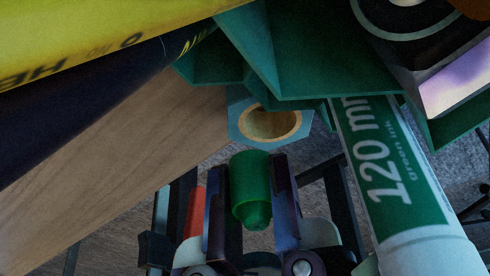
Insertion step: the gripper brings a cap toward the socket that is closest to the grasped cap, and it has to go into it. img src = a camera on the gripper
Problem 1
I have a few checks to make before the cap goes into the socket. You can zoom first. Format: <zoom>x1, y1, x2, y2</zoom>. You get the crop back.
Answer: <zoom>160, 96, 340, 276</zoom>
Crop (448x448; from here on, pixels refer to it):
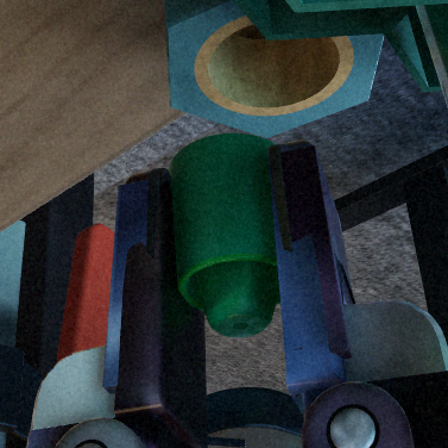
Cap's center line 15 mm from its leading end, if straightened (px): [235, 252]
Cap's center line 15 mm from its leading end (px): [235, 251]
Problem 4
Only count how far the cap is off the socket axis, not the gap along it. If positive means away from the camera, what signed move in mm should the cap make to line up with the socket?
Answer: -7.9 mm
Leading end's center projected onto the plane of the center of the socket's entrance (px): [223, 102]
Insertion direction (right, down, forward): [-0.05, -0.78, 0.62]
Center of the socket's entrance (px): [273, 66]
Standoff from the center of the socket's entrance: 13.6 mm
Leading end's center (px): [228, 168]
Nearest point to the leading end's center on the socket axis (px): [282, 133]
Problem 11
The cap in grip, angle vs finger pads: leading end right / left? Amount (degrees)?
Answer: 0.5° left
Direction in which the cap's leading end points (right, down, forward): [-0.05, -0.77, 0.64]
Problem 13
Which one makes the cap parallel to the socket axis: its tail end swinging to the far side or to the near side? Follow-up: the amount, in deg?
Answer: 1.0° to the far side
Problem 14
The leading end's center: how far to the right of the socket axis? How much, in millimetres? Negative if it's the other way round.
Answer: -8.9
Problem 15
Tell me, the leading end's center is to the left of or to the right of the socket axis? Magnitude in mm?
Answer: 8.9 mm left
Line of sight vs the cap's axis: 54.8°
